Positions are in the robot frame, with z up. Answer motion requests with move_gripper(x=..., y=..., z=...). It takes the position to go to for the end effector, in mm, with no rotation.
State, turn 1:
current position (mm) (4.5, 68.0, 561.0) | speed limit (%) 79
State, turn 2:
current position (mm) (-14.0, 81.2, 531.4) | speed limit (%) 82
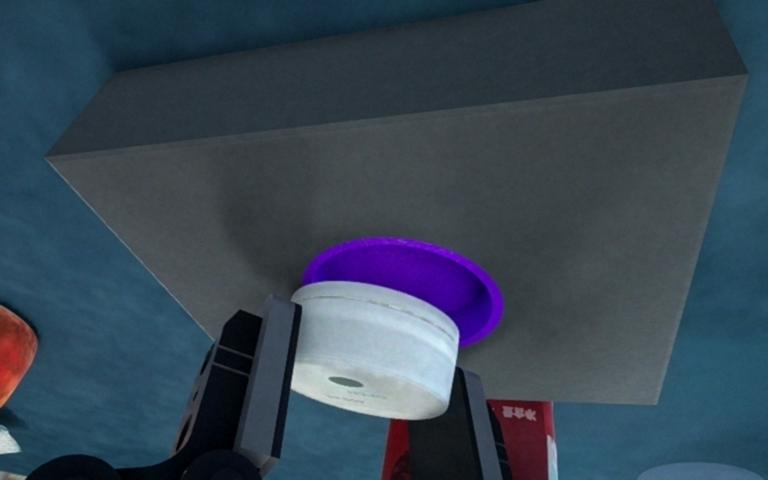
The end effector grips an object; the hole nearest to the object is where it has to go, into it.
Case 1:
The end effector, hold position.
move_gripper(x=-14.0, y=81.2, z=531.4)
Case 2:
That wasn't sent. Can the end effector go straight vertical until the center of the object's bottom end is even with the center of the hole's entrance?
move_gripper(x=-14.0, y=81.2, z=527.7)
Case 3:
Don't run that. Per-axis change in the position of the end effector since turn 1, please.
(-18.5, 13.2, -29.6)
